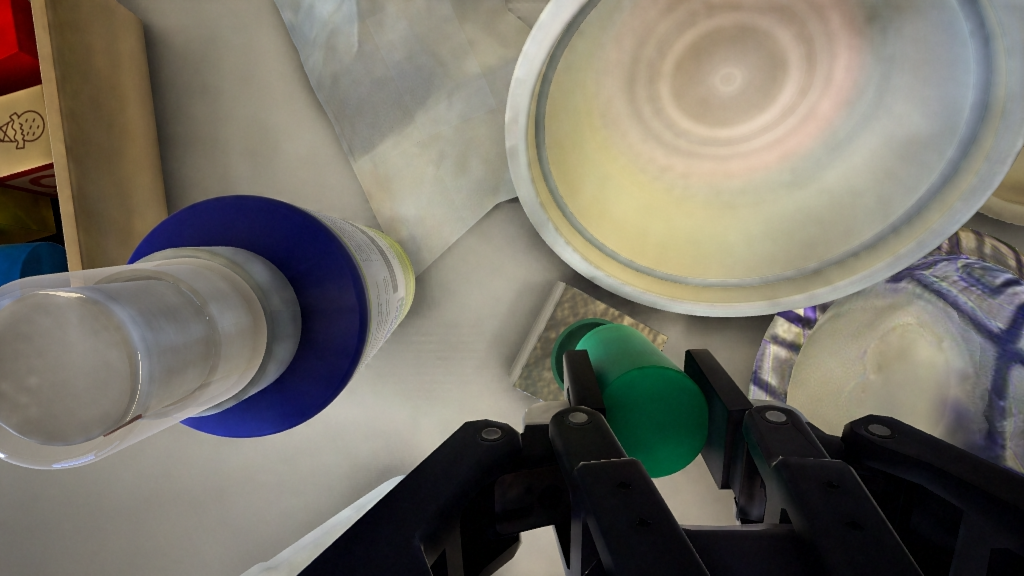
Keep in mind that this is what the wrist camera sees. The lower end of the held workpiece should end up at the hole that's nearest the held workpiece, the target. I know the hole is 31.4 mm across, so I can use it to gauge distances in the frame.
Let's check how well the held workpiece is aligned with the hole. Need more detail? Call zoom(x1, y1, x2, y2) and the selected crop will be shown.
zoom(500, 230, 740, 470)
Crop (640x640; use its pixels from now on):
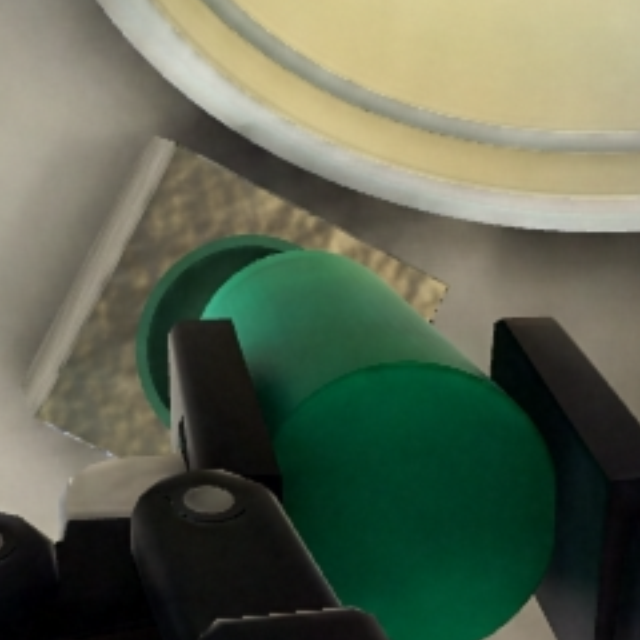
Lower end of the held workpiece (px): (303,358)
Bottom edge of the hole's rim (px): (247,448)
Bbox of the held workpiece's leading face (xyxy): [192, 249, 413, 466]
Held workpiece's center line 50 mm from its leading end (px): (386,483)
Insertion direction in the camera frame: [-0.09, -0.06, 0.99]
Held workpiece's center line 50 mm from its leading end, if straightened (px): (434,453)
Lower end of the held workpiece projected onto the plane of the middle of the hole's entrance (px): (246,318)

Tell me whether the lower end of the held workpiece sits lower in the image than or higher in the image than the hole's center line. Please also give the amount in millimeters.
Higher, 5 mm

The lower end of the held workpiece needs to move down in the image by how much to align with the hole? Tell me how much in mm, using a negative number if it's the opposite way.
5

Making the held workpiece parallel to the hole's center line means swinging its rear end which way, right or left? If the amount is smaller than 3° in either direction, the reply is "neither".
Right

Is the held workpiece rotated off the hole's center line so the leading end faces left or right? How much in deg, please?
Right, 6°

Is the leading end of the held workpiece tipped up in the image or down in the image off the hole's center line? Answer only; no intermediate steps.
Up

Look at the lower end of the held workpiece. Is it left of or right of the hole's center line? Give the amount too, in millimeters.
0 mm

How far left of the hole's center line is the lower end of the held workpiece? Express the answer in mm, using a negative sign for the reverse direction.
0
